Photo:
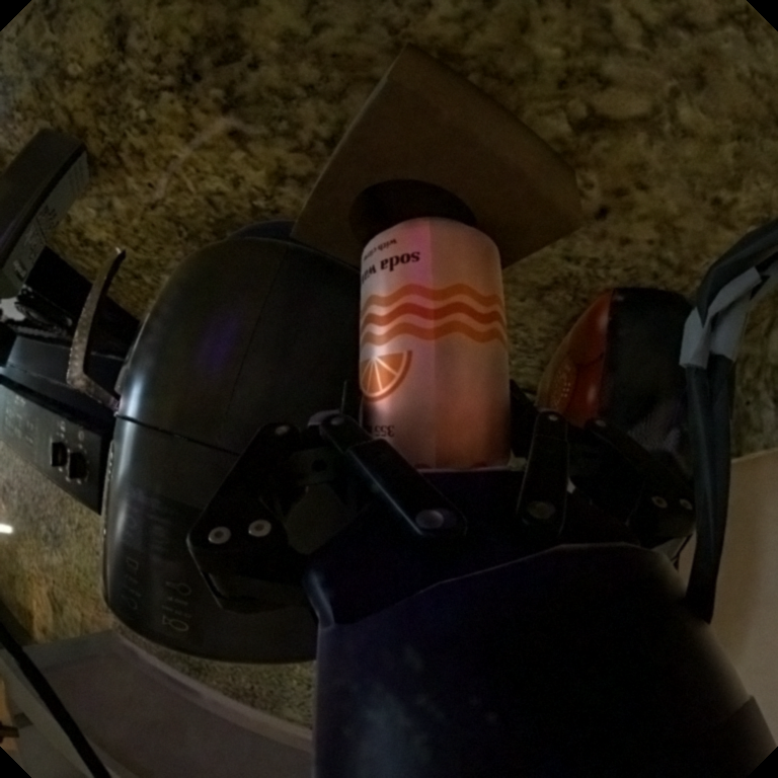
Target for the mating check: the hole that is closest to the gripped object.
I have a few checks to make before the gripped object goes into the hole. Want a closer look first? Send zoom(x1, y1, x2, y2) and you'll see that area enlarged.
zoom(280, 0, 750, 470)
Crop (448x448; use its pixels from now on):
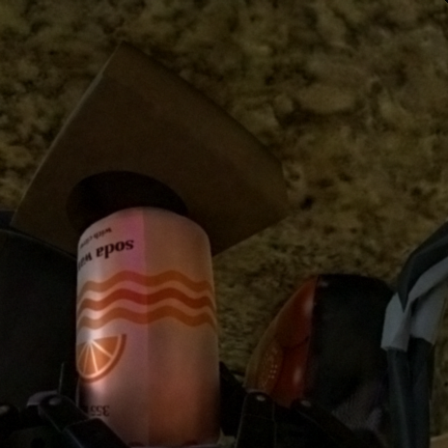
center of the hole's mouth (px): (127, 219)
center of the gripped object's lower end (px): (143, 230)
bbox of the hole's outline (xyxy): [66, 170, 190, 256]
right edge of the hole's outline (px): (188, 233)
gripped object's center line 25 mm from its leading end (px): (145, 273)
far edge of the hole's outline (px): (120, 254)
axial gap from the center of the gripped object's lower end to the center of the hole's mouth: 7.0 mm
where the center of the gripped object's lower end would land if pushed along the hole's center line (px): (145, 220)
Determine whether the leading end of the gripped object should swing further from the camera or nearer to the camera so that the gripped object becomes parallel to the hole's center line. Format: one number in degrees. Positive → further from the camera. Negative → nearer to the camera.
+11
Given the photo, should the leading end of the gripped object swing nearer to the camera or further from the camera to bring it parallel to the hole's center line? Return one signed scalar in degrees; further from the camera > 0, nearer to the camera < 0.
+11
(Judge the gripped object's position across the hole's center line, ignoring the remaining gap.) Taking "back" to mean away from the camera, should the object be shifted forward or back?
back
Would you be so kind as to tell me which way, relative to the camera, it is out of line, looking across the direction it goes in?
Toward the camera
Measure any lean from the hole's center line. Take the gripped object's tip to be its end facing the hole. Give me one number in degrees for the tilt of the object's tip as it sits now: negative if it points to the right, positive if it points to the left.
+12°
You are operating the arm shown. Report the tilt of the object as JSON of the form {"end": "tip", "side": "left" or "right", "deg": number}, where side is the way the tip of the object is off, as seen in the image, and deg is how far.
{"end": "tip", "side": "left", "deg": 12}
